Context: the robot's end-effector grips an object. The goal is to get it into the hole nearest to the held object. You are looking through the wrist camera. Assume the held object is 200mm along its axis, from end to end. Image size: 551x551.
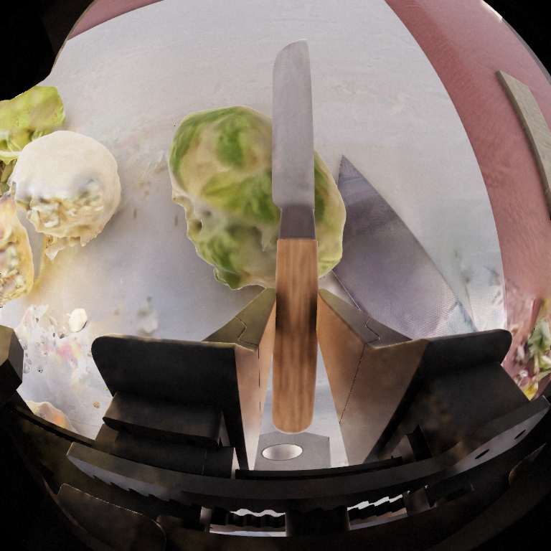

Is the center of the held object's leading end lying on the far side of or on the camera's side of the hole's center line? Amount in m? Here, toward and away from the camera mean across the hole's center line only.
0.0117 m to the camera's side

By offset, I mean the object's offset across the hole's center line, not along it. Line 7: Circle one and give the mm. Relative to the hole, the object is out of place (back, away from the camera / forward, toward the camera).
Forward, toward the camera, 11.7 mm

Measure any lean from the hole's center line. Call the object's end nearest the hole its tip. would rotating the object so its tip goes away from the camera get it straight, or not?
no

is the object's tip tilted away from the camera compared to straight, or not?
yes

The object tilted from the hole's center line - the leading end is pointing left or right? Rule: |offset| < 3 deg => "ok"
Left

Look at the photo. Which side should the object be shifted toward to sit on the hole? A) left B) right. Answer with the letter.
A

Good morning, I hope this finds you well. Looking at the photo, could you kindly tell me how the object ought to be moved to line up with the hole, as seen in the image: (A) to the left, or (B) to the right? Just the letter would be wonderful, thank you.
A
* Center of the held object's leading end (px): [292, 427]
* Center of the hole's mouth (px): [282, 451]
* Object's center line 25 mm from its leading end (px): [293, 390]
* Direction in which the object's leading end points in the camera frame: [0.00, 0.99, 0.15]
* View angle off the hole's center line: 56 deg
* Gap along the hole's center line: 0.0237 m
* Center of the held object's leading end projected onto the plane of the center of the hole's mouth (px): [294, 461]
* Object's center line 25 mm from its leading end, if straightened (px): [288, 384]
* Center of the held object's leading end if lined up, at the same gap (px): [278, 419]
